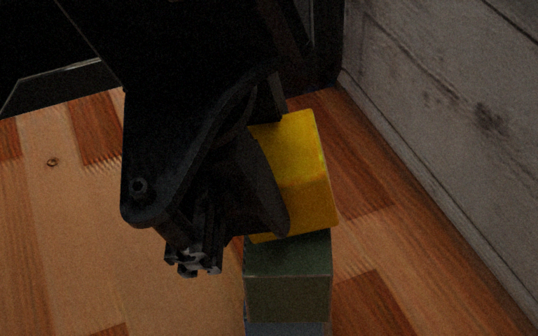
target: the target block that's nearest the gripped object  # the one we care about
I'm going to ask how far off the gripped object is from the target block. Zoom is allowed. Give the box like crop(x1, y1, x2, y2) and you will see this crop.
crop(170, 90, 380, 300)
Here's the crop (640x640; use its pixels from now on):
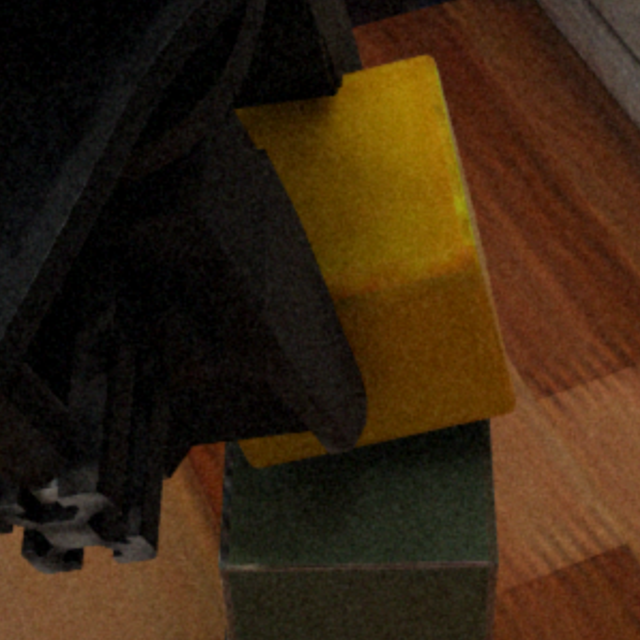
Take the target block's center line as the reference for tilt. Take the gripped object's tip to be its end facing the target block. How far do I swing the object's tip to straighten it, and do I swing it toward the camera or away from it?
7°, toward the camera
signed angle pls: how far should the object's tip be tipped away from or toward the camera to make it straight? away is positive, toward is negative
-7°
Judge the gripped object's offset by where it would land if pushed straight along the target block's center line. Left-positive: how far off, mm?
-1.5 mm
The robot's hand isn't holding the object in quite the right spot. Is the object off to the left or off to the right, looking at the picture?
It's off to the right.
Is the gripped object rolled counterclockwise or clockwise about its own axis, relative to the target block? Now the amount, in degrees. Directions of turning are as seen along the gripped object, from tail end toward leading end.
7° counterclockwise
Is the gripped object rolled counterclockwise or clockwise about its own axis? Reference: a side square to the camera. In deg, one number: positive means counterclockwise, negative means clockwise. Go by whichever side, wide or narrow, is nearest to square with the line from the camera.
-9
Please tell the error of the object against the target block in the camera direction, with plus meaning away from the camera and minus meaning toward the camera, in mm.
+11.1 mm
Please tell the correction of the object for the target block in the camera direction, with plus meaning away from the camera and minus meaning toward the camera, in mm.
-11.1 mm
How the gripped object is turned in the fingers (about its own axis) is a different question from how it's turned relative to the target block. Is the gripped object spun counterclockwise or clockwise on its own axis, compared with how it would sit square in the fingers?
Counterclockwise
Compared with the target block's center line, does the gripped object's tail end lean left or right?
Left
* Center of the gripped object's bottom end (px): [367, 339]
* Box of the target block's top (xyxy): [215, 345, 501, 569]
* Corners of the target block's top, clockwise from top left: [228, 348], [486, 345], [501, 567], [215, 569]
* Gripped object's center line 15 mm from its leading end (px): [339, 263]
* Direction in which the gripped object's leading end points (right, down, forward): [0.22, 0.57, 0.79]
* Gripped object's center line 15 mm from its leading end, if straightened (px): [365, 248]
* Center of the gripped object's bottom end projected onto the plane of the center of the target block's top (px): [368, 373]
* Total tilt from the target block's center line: 13°
